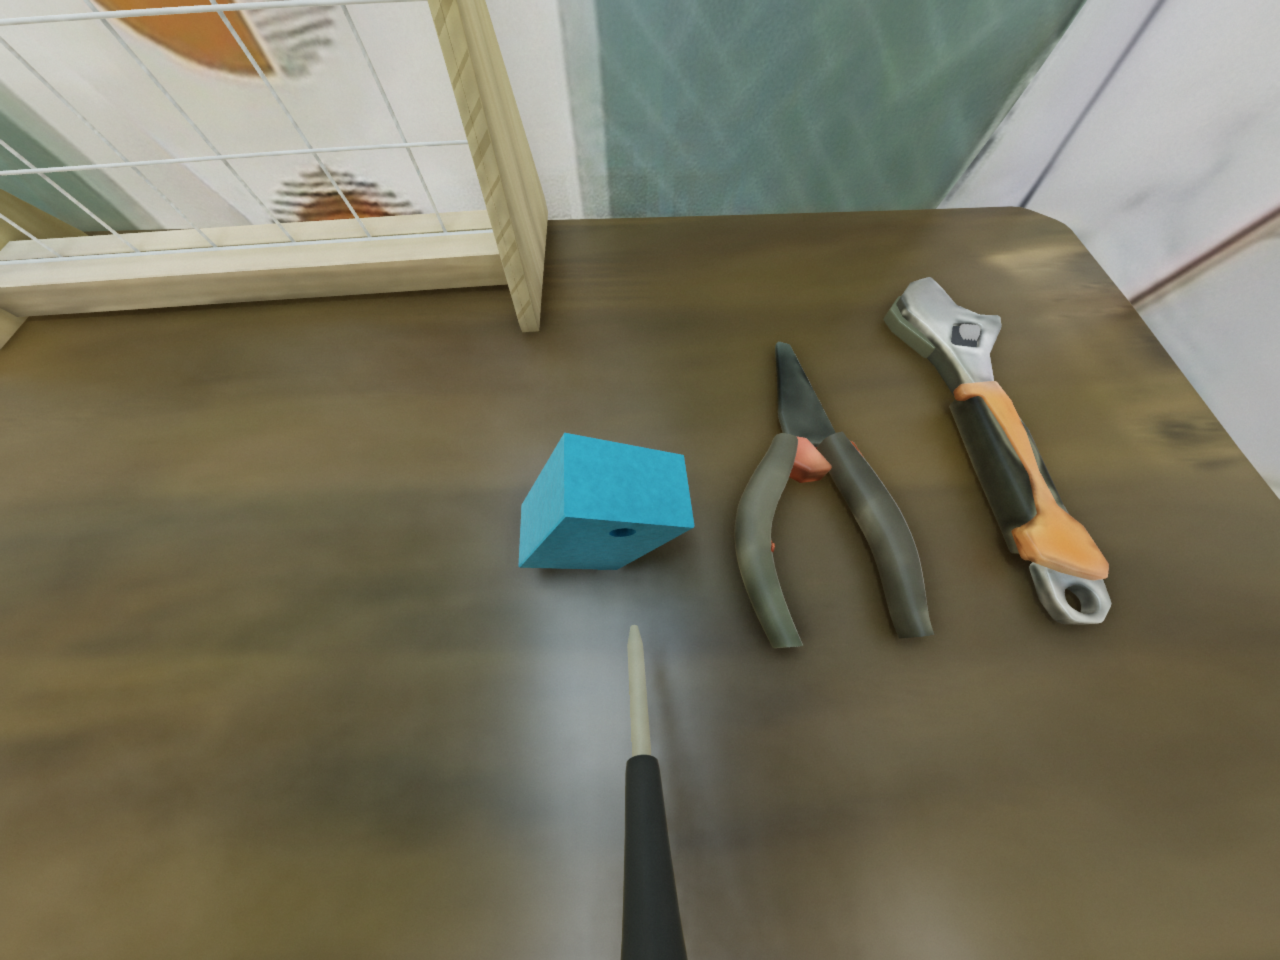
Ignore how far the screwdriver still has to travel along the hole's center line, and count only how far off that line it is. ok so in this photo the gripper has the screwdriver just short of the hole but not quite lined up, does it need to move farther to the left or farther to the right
farther to the left
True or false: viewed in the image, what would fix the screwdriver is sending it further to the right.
False
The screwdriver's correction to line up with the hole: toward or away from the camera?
Toward
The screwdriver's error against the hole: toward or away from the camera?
Away
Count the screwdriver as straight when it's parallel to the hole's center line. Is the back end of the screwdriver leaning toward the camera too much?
Yes
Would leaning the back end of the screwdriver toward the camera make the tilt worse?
Yes
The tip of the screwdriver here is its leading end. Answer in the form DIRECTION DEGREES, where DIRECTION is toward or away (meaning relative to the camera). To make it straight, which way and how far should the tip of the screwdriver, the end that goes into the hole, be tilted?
toward 26
